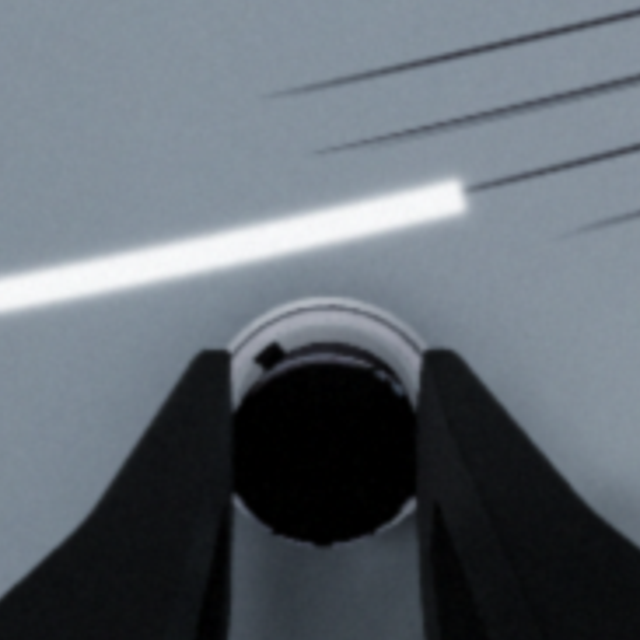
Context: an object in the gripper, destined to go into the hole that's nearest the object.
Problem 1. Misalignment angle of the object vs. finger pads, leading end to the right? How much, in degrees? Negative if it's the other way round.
0

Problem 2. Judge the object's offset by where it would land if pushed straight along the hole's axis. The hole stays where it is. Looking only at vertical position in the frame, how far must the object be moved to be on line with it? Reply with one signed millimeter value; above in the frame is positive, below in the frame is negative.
+2.4 mm

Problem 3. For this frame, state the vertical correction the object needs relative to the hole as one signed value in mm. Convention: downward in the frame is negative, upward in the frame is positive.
+2.4 mm

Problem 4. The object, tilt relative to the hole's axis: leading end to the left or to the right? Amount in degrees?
Hard to tell from this view: probably between 9 degrees left and 20 degrees right. I'd look again from closer, or from another side.

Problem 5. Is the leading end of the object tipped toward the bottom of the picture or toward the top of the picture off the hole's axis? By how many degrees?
Hard to tell from this view: probably between 29 degrees up and 0 degrees. I'd look again from closer, or from another side.

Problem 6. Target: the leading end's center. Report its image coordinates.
(324, 447)

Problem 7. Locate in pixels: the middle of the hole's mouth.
(326, 421)

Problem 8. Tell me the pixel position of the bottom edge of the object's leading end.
(323, 538)

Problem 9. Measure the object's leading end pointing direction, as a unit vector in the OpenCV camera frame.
[0.02, 0.10, 0.99]

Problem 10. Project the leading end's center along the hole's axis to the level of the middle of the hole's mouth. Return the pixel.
(325, 442)
